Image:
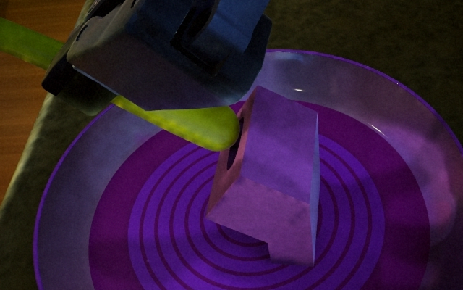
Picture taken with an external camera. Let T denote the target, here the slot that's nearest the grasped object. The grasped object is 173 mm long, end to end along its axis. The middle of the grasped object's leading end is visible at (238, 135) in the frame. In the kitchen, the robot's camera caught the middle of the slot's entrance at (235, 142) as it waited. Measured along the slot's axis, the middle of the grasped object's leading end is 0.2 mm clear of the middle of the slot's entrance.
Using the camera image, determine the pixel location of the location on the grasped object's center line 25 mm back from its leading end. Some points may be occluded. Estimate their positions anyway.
(179, 109)
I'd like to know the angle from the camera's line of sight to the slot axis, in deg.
77 degrees
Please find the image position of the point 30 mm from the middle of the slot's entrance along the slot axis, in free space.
(164, 112)
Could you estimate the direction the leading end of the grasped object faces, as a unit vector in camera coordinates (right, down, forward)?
[0.90, 0.38, 0.19]
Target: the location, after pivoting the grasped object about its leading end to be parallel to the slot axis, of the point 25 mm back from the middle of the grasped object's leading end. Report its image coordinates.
(179, 109)
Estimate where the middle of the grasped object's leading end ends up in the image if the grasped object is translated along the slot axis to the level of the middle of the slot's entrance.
(239, 135)
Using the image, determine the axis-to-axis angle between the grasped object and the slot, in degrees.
1 degree
